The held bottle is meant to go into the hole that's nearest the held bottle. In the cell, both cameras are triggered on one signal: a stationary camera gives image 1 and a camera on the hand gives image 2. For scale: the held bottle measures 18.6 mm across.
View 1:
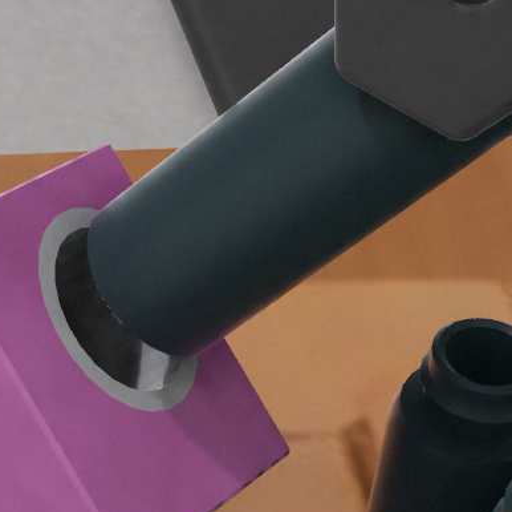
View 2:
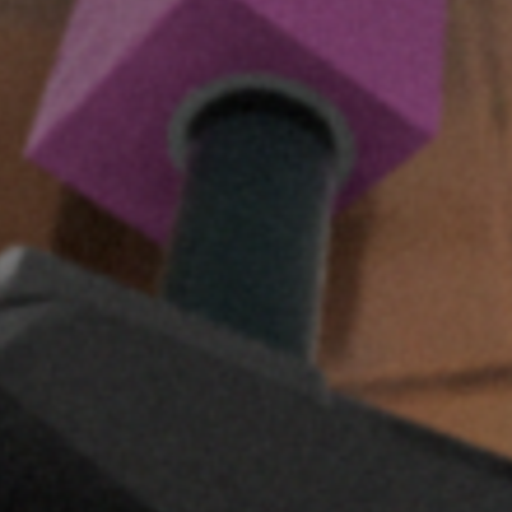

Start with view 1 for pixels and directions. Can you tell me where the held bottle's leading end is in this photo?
(150, 282)
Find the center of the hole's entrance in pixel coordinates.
(120, 308)
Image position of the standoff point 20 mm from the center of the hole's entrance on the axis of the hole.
(255, 228)
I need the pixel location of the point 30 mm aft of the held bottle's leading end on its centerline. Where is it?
(342, 139)
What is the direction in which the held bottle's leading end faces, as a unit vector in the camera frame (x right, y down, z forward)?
[-0.65, 0.48, 0.59]
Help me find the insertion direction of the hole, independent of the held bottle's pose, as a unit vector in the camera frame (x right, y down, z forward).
[-0.72, 0.42, 0.55]
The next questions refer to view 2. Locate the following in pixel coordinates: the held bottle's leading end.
(259, 171)
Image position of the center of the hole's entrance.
(260, 147)
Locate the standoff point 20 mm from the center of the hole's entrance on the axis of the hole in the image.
(240, 257)
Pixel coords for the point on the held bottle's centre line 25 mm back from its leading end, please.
(237, 302)
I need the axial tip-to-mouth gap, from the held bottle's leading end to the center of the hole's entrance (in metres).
0.005 m
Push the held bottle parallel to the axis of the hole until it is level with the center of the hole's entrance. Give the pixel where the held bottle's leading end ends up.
(263, 144)
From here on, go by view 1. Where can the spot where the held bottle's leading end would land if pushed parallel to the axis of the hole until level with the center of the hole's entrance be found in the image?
(116, 302)
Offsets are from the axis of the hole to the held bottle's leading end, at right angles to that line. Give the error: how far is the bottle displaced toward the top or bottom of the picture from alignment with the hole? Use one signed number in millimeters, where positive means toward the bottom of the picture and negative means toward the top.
-1 mm
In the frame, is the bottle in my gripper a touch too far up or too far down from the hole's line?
up
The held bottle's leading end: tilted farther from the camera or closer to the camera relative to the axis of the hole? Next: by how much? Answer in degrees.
Farther, 2 deg
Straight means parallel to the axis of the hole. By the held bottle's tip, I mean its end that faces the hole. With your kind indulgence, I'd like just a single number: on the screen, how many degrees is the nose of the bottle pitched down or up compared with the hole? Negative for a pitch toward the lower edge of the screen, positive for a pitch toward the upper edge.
-5°
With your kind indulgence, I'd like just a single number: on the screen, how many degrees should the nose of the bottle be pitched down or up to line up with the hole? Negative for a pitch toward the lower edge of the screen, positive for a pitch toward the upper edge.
+5°
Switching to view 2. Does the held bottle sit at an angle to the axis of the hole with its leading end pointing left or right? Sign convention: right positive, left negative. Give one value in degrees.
0
